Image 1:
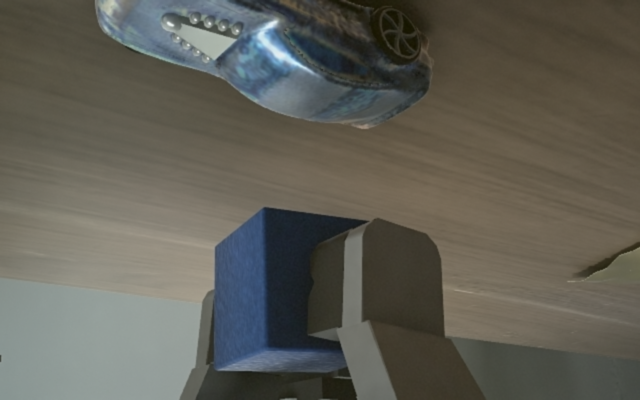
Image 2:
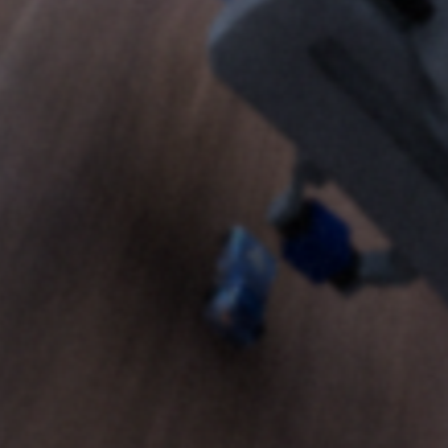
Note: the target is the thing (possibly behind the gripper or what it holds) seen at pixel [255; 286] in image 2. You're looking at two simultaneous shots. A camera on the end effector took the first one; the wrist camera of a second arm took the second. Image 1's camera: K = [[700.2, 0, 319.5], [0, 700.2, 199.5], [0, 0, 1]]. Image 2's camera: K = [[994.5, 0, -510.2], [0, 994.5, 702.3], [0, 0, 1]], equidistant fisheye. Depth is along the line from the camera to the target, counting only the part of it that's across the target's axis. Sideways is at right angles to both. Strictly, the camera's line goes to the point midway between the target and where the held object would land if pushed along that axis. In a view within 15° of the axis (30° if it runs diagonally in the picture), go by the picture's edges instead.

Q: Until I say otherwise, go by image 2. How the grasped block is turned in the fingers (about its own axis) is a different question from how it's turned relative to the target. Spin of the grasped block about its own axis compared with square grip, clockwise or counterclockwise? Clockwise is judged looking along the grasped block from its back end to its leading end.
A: counterclockwise
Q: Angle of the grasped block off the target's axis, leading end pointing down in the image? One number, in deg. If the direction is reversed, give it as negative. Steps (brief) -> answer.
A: Leading end at (299, 253)
20 mm back along its center line: (326, 235)
If it were straight, that would be at (326, 234)
The difference has a component of 0.3 px down in the image
At about 2.26 px/mm, that's 0.3 / 2.26 = 0.1 mm
Its back end leans asin(0.1 / 20) = 0° that way
Answer: 0
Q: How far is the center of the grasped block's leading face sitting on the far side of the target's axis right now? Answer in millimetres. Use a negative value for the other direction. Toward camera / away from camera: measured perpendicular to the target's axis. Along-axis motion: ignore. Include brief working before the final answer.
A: Image 2: leading end at (299, 253), target at (255, 286)
Image 1: leading end at (296, 234), target at (308, 101)
Let g be the gap along the axis, d the offset away from image 2's camera, and s the offset downward in image 2
s ≈ -0.6 mm
In image 2 it looks 29.1 mm out along the axis: 0.81 g + 0.59 d = 29.1
In image 1 it looks 25.6 mm out along the axis: 0.87 g - 0.43 d - 0.23 s = 25.6
Solving: g = 32.0 mm, d = 5.4 mm
Answer: 5.4
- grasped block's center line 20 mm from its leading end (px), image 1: (299, 336)
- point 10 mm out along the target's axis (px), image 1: (309, 142)
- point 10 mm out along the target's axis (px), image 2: (267, 277)
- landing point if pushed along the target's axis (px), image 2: (259, 281)
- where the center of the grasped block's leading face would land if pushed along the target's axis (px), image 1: (293, 91)
